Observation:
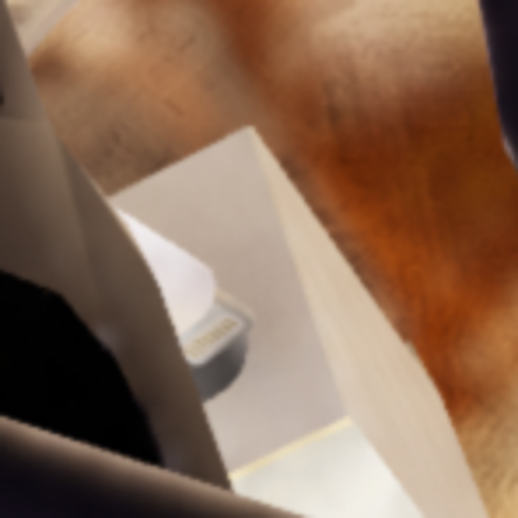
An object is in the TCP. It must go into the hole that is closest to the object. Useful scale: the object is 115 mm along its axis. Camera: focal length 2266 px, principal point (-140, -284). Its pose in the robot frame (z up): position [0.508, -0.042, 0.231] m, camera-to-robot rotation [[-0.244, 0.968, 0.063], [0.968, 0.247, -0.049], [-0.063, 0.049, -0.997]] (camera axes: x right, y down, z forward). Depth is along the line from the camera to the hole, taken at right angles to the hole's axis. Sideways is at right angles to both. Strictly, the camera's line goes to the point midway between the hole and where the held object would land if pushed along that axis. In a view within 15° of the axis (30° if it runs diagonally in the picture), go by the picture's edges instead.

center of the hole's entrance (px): (173, 365)
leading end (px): (227, 341)
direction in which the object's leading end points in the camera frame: [0.70, 0.52, 0.49]
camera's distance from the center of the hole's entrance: 18.8 cm

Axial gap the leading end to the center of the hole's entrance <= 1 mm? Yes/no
yes
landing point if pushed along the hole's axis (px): (230, 346)

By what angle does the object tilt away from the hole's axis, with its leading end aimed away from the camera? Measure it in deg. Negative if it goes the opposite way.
+3.1

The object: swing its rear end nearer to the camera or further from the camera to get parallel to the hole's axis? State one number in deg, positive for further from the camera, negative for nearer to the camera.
+3.1

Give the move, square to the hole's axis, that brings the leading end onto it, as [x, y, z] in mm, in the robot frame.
[3.1, -3.7, -1.4]

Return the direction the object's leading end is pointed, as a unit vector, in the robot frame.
[0.37, 0.78, -0.51]

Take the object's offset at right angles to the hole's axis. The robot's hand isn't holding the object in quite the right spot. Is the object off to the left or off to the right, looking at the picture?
It's off to the right.

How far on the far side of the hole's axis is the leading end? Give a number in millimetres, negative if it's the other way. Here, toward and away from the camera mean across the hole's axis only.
-2

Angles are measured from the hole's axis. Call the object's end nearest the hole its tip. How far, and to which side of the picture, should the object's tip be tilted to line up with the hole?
15.2° to the left

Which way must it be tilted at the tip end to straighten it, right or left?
left
